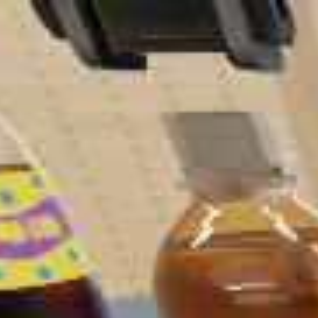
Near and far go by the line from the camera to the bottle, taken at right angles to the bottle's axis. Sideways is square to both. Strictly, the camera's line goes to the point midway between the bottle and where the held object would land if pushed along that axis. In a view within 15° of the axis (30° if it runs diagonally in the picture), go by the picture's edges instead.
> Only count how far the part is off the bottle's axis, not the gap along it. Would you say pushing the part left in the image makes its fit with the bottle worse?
Yes
